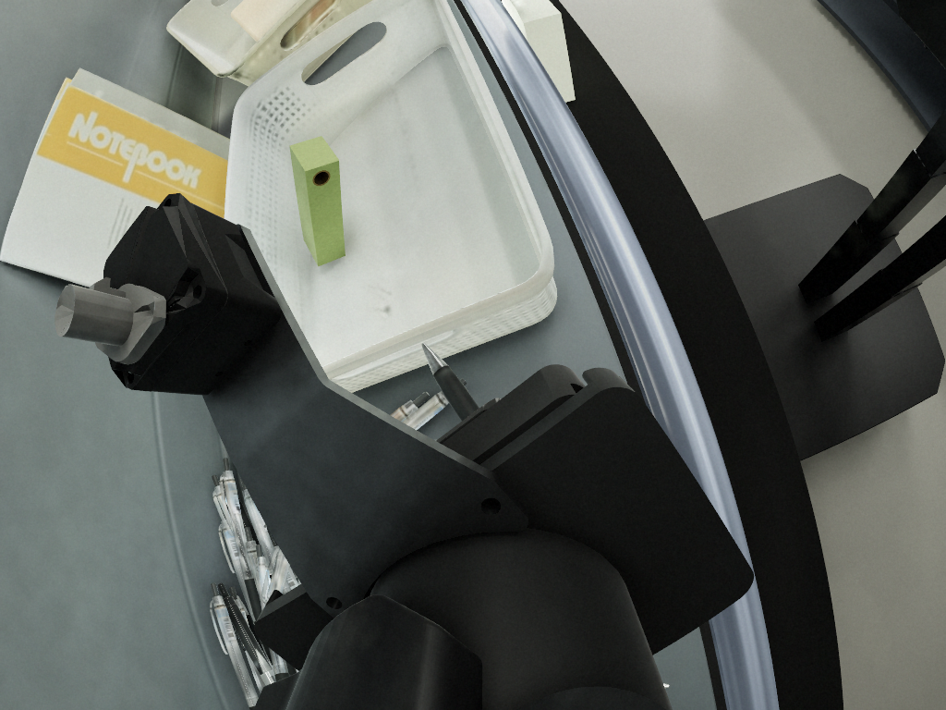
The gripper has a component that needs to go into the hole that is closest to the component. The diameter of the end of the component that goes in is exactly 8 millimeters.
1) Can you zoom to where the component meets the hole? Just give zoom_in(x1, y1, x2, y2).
zoom_in(280, 150, 580, 450)
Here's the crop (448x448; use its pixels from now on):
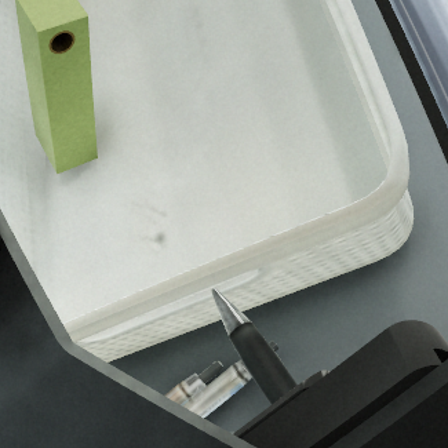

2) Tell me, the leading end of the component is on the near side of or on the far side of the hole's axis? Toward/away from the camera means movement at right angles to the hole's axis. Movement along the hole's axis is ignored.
Near side

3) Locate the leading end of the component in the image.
(213, 289)

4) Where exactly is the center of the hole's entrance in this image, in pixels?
(62, 42)

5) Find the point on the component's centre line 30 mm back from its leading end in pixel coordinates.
(269, 373)

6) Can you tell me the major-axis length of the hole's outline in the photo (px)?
23 px

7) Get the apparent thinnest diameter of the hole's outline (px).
17 px

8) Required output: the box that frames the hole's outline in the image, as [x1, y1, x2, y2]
[51, 33, 72, 51]

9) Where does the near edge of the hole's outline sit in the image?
(57, 35)

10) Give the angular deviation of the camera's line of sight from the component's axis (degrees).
66°

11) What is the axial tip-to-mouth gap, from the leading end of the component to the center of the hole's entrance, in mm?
124.2 mm

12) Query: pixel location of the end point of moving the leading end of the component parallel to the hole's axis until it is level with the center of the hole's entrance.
(53, 43)
